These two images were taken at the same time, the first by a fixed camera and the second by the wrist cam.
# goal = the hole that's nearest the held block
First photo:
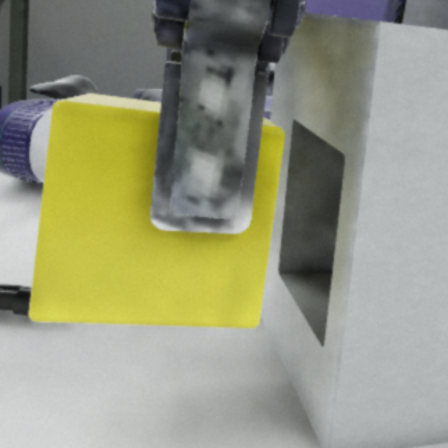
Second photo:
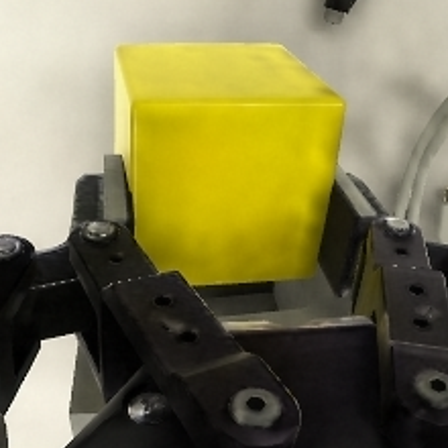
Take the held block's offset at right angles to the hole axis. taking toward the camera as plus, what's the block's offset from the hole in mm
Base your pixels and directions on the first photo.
+1.2 mm
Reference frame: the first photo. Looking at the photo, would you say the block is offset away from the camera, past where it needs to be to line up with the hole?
No
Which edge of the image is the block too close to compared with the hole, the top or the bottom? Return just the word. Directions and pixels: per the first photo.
top
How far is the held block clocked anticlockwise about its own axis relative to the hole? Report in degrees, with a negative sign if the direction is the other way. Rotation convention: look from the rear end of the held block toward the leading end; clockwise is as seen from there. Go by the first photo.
6
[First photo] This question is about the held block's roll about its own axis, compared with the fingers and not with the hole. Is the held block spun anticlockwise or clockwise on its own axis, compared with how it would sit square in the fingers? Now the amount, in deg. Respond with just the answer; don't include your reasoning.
anticlockwise, 3°
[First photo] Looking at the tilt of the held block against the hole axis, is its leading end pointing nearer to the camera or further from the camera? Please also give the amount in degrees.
nearer, 5°
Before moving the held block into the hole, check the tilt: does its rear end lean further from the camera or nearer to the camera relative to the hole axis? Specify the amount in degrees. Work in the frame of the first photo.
further, 5°
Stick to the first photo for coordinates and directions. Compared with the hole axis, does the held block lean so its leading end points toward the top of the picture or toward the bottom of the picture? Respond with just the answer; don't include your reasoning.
down
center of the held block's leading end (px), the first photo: (262, 210)
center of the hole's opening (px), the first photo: (306, 222)
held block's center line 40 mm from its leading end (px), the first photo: (102, 196)
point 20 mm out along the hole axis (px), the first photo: (234, 222)
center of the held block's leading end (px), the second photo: (207, 235)
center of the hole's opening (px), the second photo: (207, 266)
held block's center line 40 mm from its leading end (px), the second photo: (218, 103)
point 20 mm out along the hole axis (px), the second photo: (205, 207)
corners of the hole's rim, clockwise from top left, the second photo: (124, 232), (274, 219), (310, 307), (120, 324)
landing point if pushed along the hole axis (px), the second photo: (208, 273)
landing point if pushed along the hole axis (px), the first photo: (308, 210)
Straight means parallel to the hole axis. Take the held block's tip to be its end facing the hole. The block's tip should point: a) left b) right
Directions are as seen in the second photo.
b
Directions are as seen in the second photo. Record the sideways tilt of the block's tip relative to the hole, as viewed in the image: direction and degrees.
Left, 7°
